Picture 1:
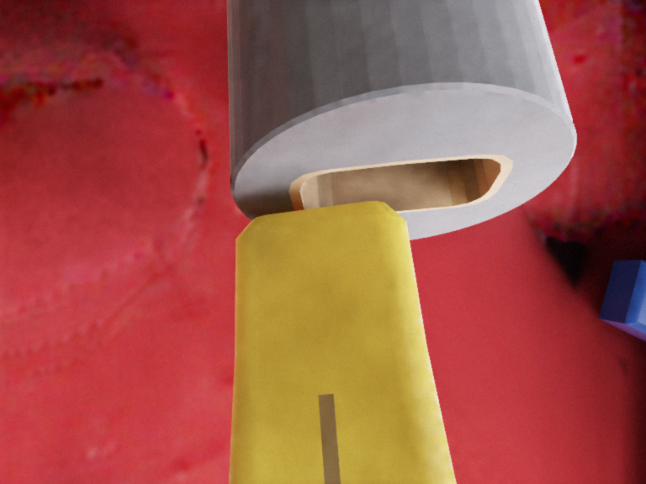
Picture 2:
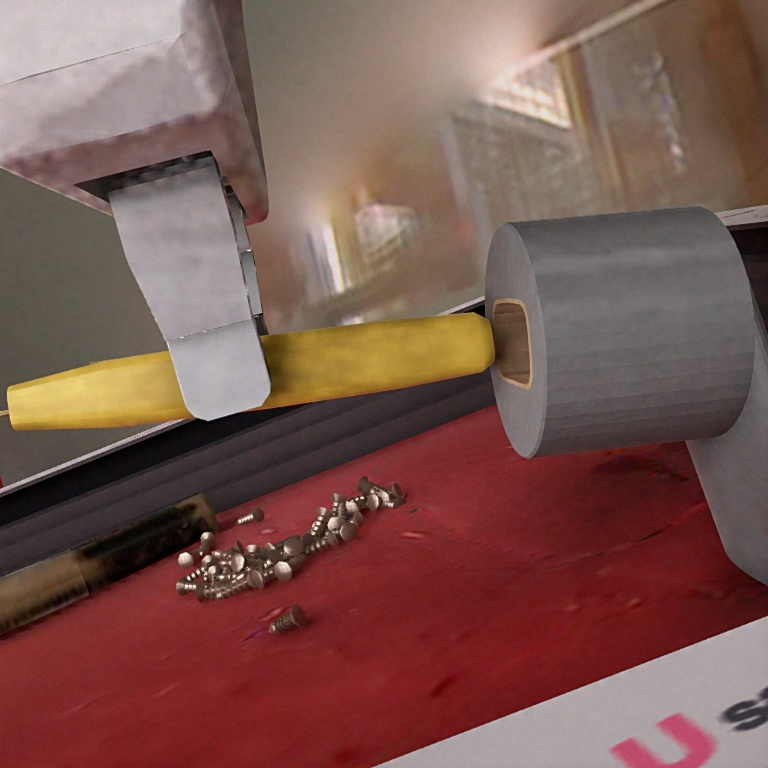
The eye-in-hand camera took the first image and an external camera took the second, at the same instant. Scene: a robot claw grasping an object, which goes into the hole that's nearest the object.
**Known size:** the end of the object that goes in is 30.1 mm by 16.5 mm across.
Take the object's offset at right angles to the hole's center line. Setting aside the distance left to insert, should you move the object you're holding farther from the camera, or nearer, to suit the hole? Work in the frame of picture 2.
Nearer

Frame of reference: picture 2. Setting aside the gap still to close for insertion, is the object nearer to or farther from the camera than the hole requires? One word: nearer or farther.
farther

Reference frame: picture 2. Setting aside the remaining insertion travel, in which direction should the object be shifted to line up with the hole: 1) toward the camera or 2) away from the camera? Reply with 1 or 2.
1

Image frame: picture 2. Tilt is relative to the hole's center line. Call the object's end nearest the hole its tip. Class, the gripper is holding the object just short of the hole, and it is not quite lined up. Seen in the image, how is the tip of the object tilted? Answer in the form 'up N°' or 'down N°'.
up 3°

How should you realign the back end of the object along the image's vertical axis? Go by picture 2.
Tilt it up
